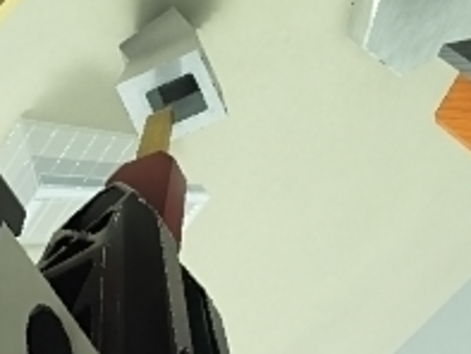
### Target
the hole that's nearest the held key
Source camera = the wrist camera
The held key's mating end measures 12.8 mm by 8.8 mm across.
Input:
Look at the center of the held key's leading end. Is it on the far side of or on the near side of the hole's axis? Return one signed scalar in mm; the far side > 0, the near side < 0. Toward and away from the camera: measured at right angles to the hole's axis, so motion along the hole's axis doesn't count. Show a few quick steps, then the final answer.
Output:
Leading end at (161, 112), hole at (176, 100)
Gap along the axis ≈ 9.3 mm
Pushed straight in, it lands at (162, 104)
Its miss has a component of 5.0 px to the far side
Scale that way ≈ 2.9 px/mm
Offset = 5.0 / 2.9 = 1.7 mm
Answer: 1.7
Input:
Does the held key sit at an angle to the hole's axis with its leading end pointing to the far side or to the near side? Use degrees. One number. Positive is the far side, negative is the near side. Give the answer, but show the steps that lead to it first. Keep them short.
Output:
If it were straight, the held key would be seen about 17° from end-on
It's seen about 32° from end-on
Its rear end leans 32 - 17 = 15° to the far side, so its leading end points to the near side
Answer: -15
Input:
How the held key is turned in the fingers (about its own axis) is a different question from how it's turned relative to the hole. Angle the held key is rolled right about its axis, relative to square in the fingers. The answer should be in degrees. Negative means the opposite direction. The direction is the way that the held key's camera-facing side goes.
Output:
1
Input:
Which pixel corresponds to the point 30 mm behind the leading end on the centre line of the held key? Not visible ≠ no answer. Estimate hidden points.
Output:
(148, 172)
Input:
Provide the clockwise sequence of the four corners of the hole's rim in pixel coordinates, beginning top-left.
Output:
(143, 92), (192, 71), (209, 109), (160, 130)
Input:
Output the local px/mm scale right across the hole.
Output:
2.9
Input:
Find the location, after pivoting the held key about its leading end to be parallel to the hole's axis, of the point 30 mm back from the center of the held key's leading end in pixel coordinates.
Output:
(155, 146)
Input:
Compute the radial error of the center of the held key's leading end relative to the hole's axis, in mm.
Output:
4.8 mm
